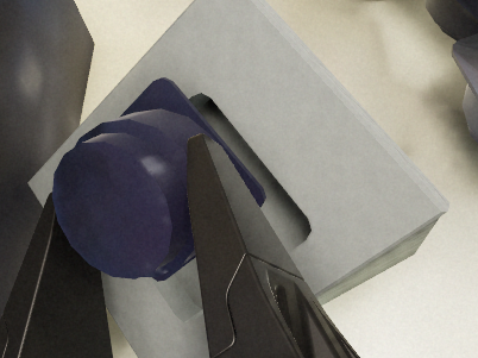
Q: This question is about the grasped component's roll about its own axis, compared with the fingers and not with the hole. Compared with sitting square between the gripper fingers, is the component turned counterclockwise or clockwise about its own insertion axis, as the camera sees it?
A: Counterclockwise

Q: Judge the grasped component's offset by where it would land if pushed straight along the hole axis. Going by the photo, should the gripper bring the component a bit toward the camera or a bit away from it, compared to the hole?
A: A bit toward the camera, 4.4 mm.

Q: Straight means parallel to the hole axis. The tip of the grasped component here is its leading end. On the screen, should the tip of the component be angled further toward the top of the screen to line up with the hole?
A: No

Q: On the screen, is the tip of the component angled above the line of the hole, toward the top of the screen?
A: Yes

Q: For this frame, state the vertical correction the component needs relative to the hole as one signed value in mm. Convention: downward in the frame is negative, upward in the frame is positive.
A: -9.4 mm

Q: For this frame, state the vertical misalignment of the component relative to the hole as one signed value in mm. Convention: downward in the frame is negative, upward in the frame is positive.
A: +9.4 mm
